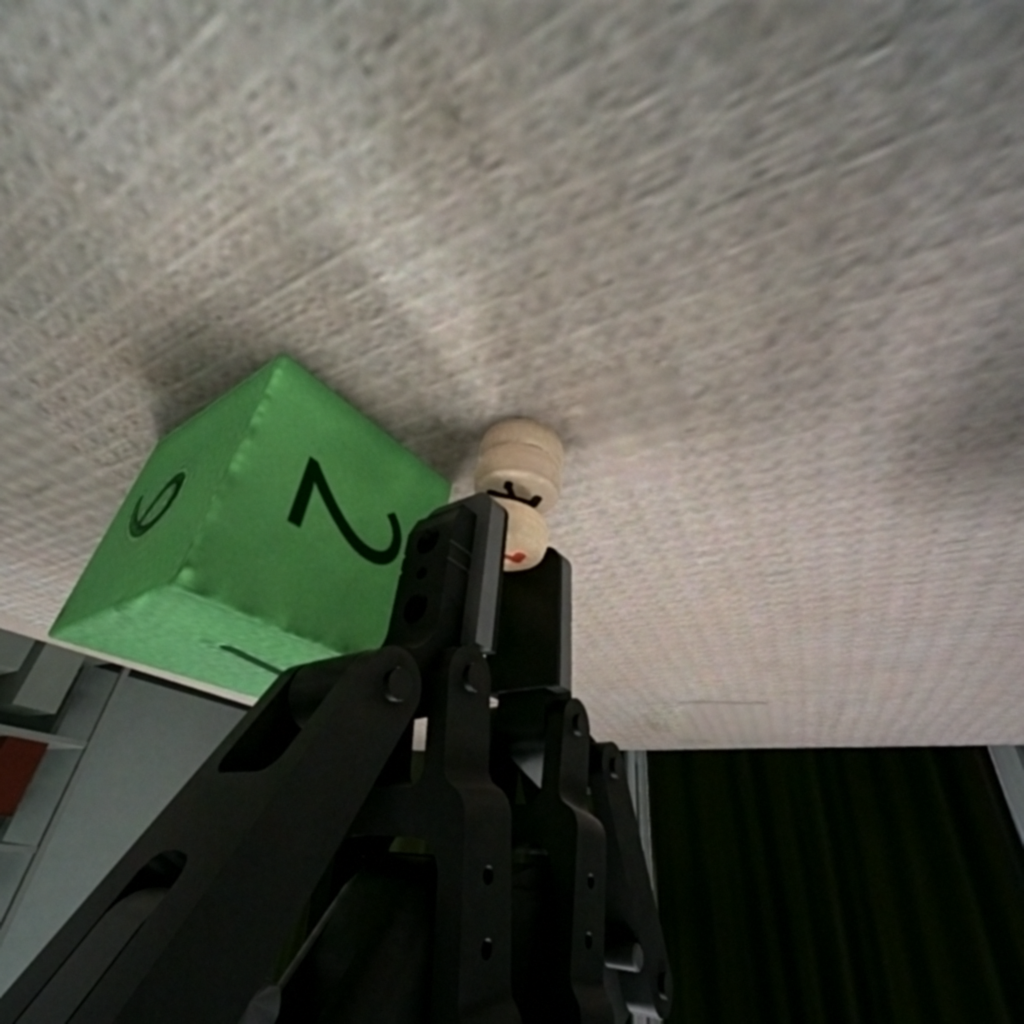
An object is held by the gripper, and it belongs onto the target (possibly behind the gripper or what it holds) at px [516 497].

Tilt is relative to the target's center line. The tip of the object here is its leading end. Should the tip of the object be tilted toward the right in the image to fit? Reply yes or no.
no

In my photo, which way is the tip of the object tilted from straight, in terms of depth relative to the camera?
Toward the camera

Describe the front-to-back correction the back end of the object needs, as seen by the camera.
Leaning toward the camera

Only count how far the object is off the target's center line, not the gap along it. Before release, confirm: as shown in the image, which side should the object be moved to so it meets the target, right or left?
Right

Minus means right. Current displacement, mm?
2.8 mm

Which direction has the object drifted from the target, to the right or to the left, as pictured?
It has drifted to the left.
